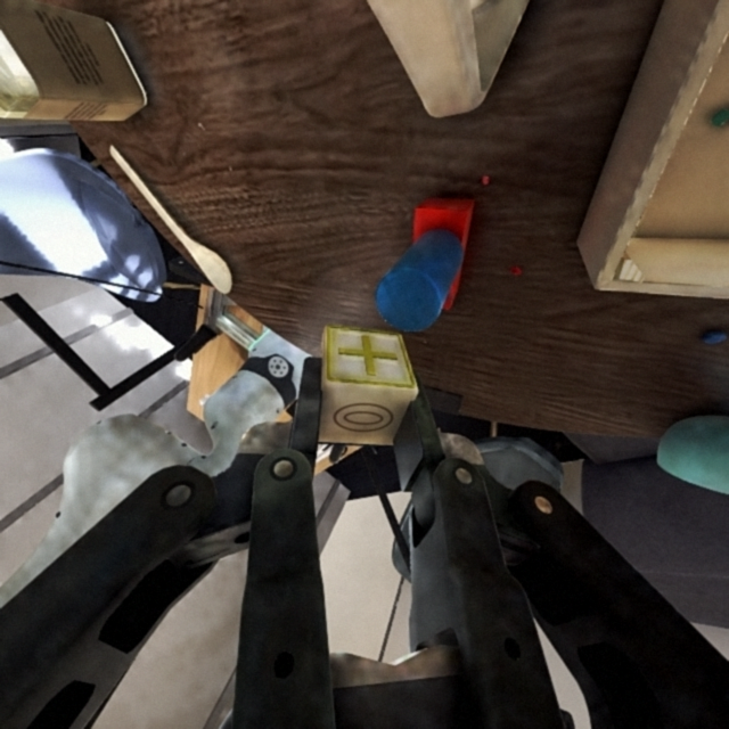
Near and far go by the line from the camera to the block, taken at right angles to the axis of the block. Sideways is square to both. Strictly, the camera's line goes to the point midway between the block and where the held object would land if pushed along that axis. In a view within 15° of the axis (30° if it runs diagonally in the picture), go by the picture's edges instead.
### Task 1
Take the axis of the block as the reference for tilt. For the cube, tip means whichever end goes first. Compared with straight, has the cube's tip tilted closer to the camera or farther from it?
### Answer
Farther from the camera.

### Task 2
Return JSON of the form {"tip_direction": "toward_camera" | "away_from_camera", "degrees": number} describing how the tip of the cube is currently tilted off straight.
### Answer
{"tip_direction": "away_from_camera", "degrees": 13.2}

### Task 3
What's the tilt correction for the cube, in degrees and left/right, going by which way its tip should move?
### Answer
24.0° right

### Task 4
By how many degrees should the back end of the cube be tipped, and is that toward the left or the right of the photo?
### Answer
24.0°, toward the left.

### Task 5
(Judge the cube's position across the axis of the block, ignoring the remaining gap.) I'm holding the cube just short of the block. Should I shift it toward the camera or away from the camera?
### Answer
I should shift it toward the camera.

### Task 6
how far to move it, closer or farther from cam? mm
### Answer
closer, 16.2 mm

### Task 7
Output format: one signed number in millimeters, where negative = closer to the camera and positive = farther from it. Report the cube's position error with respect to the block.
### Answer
16.2

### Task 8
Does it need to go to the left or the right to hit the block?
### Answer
right
